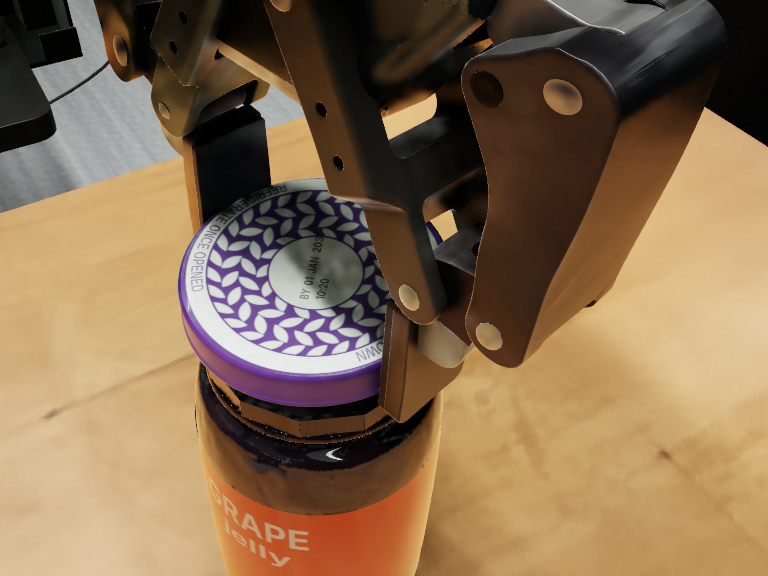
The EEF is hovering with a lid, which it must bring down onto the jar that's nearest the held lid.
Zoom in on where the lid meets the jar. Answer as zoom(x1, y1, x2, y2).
zoom(150, 150, 550, 550)
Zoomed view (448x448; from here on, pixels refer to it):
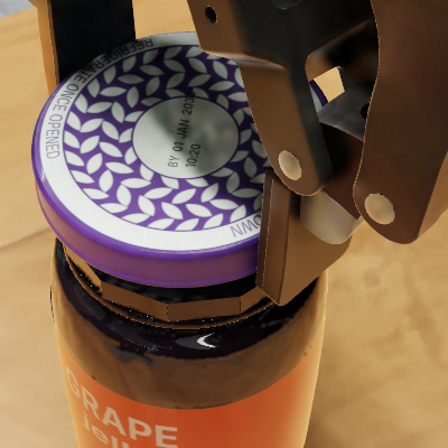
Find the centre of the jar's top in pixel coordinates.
(189, 197)
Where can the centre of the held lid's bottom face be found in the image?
(188, 161)
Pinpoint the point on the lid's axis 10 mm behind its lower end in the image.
(185, 131)
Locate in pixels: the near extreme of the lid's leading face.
(190, 289)
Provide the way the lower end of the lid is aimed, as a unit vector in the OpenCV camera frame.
[-0.01, 0.66, 0.75]
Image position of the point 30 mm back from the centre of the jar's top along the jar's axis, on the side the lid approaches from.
(188, 103)
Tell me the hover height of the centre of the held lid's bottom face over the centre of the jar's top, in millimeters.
13 mm
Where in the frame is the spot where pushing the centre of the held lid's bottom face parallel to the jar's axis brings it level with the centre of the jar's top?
(188, 200)
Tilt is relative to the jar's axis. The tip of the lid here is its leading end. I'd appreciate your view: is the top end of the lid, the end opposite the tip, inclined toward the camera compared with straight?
Yes
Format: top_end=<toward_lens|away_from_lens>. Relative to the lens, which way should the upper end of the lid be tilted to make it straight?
top_end=away_from_lens
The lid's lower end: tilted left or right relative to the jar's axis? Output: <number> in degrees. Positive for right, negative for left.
+2
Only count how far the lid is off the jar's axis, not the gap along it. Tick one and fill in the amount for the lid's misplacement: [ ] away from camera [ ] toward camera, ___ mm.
Toward camera, 1 mm
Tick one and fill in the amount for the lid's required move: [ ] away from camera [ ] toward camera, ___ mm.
Away from camera, 1 mm
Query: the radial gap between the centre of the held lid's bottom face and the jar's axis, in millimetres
1 mm
